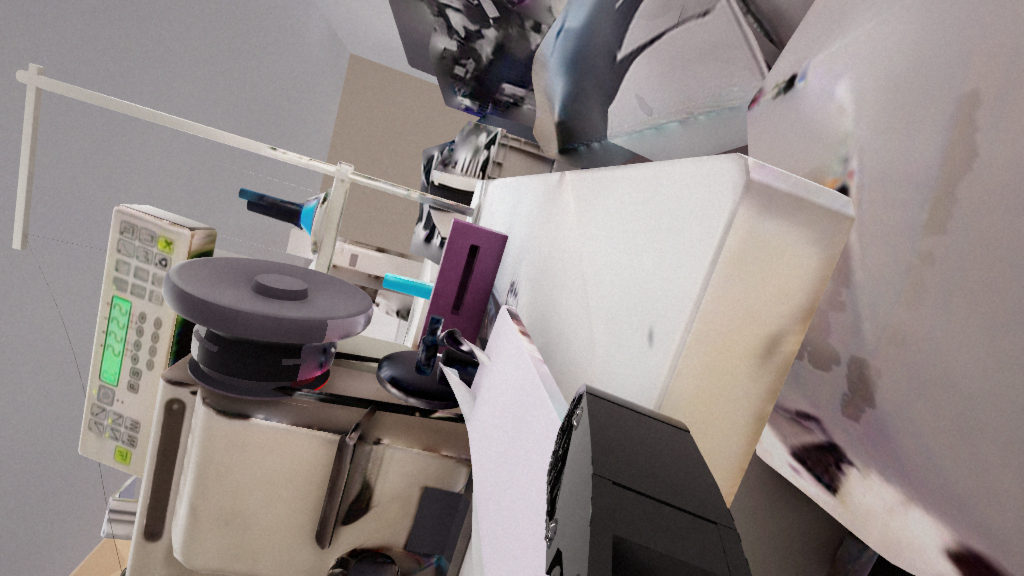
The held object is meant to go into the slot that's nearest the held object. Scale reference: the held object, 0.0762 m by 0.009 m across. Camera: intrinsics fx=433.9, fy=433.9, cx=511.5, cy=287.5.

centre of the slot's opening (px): (465, 280)
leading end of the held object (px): (489, 356)
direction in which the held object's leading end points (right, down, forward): [-0.17, -0.27, 0.95]
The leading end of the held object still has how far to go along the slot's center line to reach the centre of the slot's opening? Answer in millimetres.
Hard to tell when looking along the axis: probably 173 to 220 mm. A side view would settle it.
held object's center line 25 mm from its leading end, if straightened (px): (493, 372)
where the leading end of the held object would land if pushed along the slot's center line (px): (470, 291)
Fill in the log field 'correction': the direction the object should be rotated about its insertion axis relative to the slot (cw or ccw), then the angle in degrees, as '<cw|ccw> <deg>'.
ccw 2
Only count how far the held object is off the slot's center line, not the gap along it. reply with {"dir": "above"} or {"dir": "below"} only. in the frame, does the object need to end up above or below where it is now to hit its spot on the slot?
{"dir": "above"}
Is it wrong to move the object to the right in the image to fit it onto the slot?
Yes
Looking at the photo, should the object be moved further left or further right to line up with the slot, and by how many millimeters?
Further left, 5 mm
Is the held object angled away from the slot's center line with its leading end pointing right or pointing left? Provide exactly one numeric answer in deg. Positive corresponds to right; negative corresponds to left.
0
